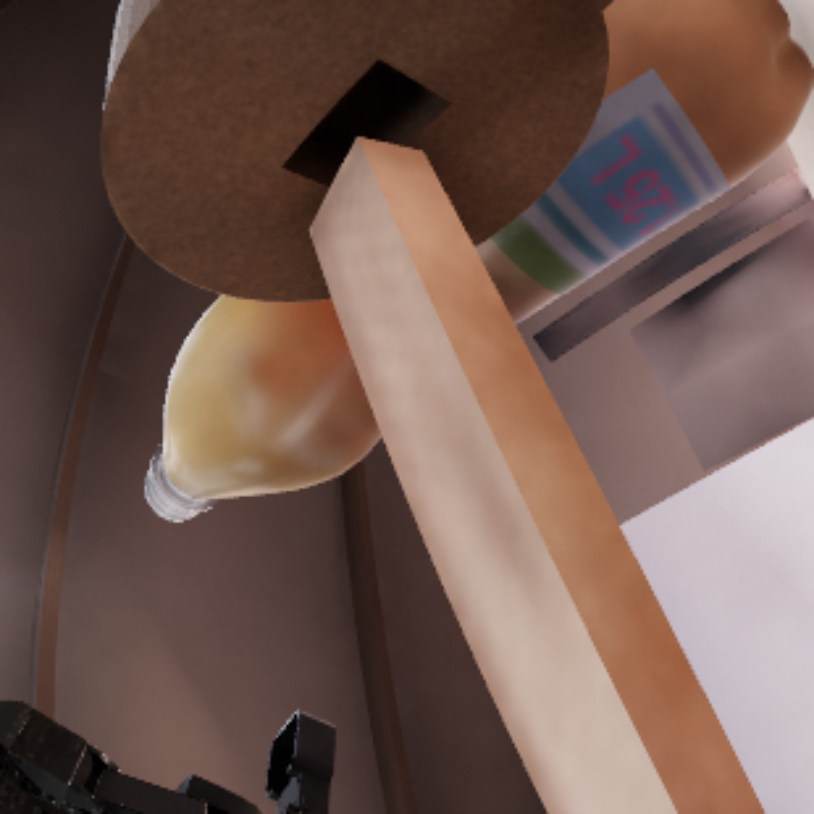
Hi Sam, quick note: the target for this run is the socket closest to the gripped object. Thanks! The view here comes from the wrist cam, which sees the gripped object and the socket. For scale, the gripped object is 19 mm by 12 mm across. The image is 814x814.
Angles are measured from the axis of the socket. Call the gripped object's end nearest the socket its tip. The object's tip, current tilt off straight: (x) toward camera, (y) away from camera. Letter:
y
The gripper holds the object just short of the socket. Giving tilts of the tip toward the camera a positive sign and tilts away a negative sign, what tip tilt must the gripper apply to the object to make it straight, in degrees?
+2°
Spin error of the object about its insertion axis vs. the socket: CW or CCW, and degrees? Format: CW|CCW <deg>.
CCW 14
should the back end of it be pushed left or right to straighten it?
left
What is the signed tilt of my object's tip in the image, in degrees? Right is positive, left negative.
-3°
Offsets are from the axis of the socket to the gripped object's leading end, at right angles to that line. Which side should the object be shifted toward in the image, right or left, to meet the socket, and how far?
Right, 3.0 mm
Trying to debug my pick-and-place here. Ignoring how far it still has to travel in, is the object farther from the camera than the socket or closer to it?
Farther
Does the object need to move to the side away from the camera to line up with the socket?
No
